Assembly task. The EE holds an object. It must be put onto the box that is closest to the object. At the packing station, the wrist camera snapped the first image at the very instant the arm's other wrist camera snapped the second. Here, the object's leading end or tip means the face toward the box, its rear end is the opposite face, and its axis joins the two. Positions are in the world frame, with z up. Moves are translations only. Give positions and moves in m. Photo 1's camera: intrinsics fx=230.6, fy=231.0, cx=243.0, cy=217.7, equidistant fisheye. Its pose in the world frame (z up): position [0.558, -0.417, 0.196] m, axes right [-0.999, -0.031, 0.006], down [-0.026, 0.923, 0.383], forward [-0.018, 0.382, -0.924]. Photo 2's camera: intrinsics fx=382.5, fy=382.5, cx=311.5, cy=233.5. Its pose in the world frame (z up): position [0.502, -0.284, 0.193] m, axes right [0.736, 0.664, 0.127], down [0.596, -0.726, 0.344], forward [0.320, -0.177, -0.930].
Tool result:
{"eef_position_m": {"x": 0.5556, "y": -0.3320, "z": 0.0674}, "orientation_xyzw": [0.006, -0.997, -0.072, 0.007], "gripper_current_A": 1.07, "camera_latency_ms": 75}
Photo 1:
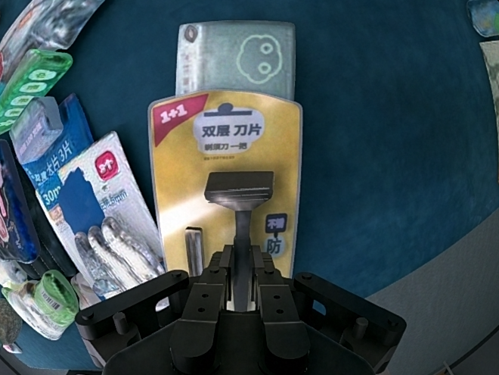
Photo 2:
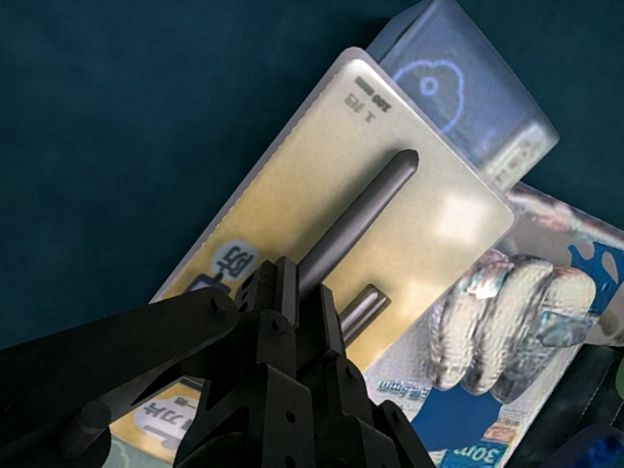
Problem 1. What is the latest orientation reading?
[0.006, -0.997, -0.072, 0.007]

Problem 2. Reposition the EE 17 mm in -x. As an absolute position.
{"x": 0.5386, "y": -0.3320, "z": 0.0674}
